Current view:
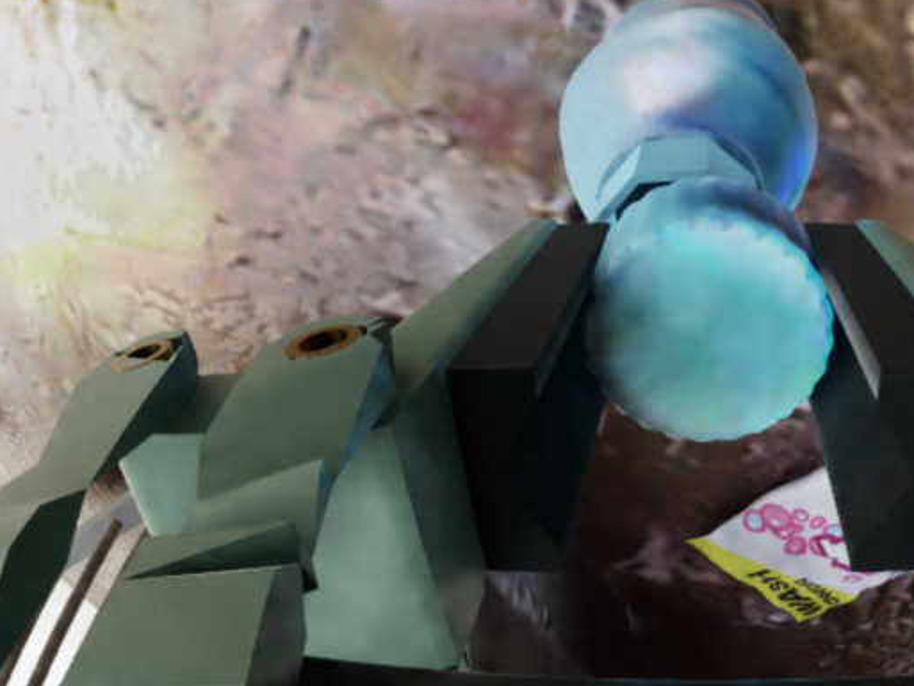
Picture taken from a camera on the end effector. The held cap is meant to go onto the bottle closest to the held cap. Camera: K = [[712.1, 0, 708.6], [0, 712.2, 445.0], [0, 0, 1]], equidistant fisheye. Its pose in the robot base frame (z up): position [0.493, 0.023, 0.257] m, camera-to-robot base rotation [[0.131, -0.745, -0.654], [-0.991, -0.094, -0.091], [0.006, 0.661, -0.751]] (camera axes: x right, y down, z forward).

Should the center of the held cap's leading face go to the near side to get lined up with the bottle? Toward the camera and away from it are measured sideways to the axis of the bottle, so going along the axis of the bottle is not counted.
Yes

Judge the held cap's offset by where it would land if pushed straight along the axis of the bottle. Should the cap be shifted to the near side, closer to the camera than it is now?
Yes

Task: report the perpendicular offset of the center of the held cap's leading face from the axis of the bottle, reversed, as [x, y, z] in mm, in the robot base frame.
[2.5, 4.7, 0.0]

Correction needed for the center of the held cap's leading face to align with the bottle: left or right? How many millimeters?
4 mm left

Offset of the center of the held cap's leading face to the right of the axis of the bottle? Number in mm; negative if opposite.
4

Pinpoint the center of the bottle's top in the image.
(678, 250)

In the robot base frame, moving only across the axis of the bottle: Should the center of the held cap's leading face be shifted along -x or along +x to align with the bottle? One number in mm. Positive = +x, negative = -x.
2

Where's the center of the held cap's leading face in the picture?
(707, 280)

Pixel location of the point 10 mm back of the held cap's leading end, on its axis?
(707, 309)

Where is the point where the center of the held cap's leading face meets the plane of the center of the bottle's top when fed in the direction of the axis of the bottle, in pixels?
(707, 269)

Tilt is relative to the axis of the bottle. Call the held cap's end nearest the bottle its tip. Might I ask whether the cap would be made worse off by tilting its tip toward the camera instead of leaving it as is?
No

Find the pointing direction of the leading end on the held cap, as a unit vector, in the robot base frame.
[-0.09, -0.02, -1.00]

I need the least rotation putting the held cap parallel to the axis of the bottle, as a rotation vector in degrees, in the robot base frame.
[1, -5, 0]
